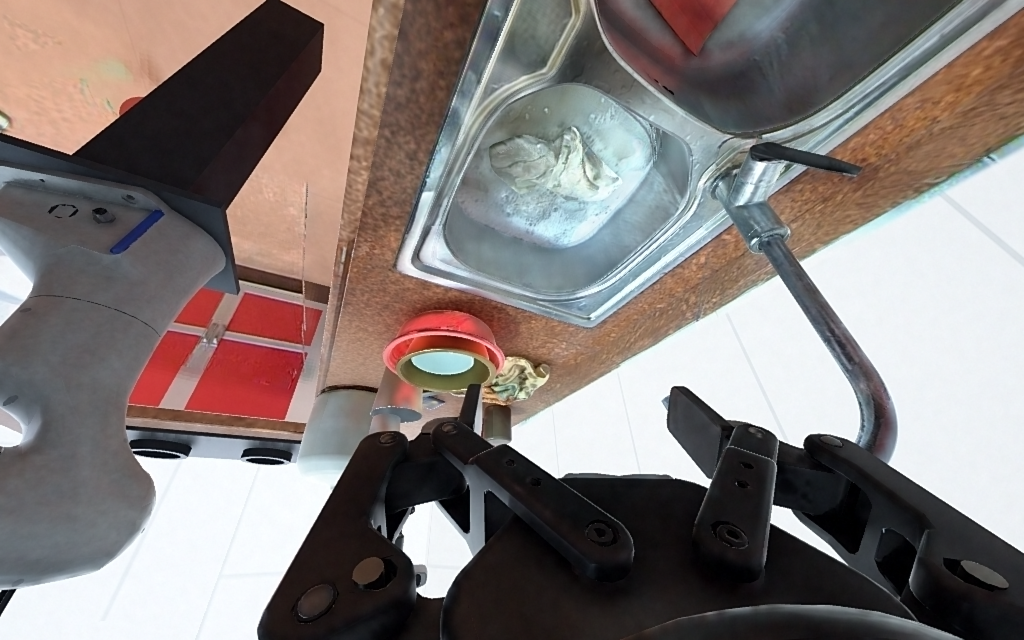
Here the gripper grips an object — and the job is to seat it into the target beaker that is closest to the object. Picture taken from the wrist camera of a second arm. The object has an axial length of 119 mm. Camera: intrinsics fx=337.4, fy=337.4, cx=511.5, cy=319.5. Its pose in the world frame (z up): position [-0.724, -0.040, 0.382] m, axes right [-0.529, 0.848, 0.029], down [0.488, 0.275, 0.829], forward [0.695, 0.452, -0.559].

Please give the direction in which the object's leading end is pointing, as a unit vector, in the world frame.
[0.00, -0.04, -1.00]

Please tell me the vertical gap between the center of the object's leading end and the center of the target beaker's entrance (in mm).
6 mm

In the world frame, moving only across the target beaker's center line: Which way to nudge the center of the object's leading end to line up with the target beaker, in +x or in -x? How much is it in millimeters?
Unclear from this view: probably between 21 mm -x and 2 mm +x. A closer look or another angle would help.

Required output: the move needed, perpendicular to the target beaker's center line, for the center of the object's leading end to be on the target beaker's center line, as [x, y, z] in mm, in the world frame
[-5.5, 19.6, 0.0]

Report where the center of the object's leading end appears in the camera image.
(386, 417)

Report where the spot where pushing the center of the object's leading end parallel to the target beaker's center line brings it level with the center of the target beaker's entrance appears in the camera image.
(387, 414)

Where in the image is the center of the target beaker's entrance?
(396, 415)

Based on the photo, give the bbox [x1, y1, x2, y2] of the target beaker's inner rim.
[370, 406, 421, 422]

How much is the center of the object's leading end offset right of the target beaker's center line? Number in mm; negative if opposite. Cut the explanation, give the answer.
-20

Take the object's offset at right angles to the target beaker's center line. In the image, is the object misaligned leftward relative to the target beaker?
Yes

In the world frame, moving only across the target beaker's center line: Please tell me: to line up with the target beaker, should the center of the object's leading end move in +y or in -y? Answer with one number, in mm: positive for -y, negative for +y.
-20

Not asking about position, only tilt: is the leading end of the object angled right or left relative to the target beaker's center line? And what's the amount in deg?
left, 2°

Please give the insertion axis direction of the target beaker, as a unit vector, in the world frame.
[0.00, 0.00, -1.00]
